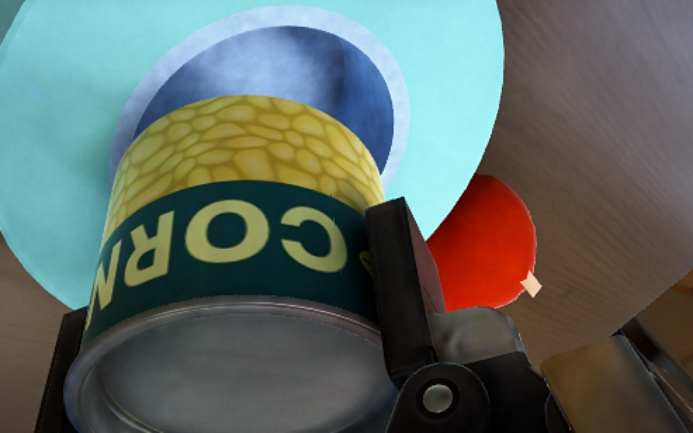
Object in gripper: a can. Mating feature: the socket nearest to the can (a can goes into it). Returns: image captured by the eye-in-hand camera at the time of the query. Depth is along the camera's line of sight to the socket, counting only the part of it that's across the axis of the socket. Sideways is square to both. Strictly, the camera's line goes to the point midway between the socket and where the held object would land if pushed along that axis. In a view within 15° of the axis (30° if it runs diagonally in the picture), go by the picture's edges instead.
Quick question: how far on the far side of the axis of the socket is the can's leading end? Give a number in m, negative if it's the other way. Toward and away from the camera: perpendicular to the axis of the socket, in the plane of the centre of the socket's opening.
0.0020
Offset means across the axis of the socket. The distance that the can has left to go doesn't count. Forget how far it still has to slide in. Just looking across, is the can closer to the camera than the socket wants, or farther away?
farther away
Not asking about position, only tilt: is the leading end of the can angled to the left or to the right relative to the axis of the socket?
right
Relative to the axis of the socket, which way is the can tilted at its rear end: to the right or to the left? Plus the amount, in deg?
18 degrees left
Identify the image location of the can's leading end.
(249, 208)
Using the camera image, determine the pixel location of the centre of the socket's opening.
(267, 161)
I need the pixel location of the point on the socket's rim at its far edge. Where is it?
(310, 246)
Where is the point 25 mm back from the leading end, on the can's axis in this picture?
(248, 287)
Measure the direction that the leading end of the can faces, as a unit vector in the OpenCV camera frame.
[-0.03, -0.75, 0.66]
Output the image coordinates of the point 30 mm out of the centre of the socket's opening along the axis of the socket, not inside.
(311, 237)
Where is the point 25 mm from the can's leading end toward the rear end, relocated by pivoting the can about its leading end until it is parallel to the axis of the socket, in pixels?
(283, 277)
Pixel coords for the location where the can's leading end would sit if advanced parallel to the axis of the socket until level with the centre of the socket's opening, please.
(237, 184)
